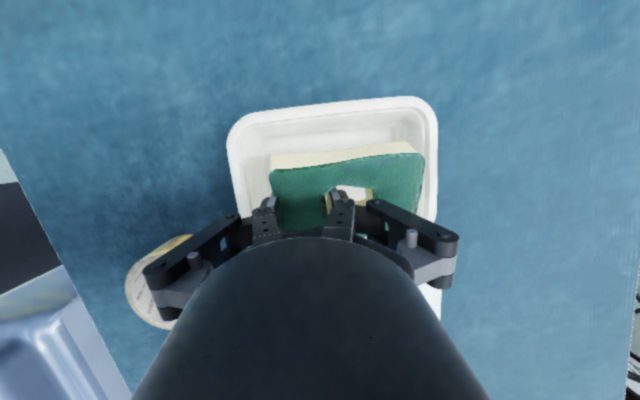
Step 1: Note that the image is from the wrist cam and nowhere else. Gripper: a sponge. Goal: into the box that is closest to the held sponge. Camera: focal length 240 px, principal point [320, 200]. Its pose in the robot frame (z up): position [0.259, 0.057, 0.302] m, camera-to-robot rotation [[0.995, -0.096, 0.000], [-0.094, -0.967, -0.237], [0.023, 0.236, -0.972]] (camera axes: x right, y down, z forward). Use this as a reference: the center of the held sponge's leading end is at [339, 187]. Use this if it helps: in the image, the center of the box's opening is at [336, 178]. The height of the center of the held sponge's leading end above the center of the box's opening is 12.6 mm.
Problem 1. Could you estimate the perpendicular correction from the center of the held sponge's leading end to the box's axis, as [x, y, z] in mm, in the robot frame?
[-1.4, 6.2, 0.0]
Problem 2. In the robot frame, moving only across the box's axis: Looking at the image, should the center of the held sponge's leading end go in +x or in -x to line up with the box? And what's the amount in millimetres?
1 mm -x
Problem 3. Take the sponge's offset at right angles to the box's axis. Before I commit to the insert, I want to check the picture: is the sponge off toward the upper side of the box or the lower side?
It's off toward the lower side in the picture.
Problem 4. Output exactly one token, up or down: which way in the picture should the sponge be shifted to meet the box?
up
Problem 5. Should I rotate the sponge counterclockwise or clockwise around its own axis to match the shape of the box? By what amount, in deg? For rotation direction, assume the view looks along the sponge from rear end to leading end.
0°
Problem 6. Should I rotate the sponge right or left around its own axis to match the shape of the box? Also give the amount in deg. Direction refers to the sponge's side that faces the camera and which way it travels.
0°
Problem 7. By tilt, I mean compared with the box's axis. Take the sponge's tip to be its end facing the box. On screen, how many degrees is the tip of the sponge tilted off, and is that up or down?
19°, up
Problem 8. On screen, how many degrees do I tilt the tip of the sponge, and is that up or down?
19°, down
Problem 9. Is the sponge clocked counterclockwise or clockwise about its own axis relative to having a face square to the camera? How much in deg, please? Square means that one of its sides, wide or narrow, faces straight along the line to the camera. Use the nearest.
13° clockwise
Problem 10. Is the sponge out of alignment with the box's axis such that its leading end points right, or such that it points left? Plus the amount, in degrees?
4° left
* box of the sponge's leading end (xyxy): [266, 139, 409, 228]
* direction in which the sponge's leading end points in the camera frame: [-0.08, -0.54, 0.84]
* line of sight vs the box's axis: 10°
